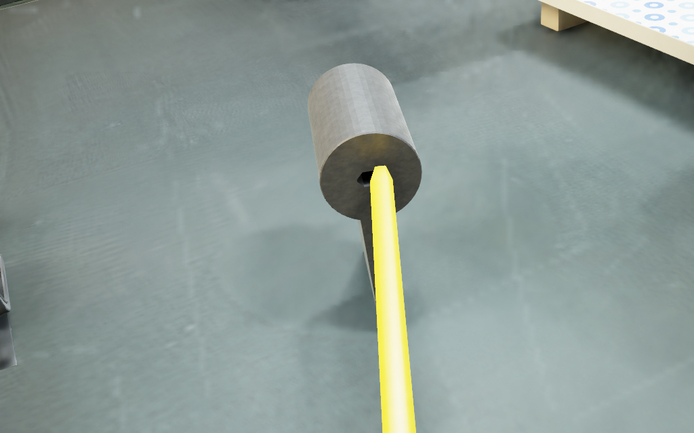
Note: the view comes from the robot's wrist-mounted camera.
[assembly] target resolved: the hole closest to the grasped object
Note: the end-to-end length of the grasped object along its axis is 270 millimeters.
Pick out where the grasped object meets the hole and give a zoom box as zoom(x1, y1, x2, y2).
zoom(320, 100, 440, 220)
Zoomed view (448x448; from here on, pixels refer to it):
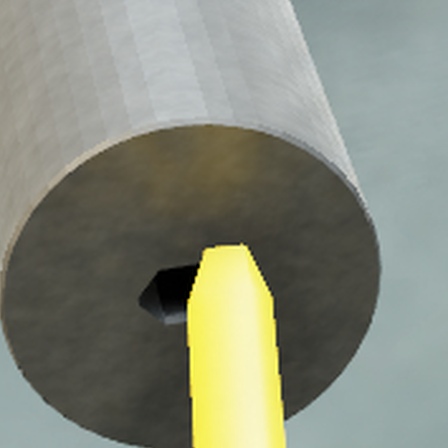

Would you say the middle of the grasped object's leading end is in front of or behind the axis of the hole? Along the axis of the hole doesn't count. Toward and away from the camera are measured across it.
in front

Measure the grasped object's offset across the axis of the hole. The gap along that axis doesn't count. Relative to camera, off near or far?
Near

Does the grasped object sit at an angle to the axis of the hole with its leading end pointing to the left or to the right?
right

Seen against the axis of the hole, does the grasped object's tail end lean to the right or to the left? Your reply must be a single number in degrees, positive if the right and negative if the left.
-6

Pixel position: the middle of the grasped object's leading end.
(225, 249)

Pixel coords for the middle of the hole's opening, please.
(192, 292)

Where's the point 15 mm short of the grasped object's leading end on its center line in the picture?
(233, 354)

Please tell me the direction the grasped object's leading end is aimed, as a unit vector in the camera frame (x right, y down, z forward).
[0.00, -0.58, 0.81]

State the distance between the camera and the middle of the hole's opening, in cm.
24.6 cm

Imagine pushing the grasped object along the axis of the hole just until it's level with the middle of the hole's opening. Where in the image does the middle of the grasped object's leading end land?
(218, 224)
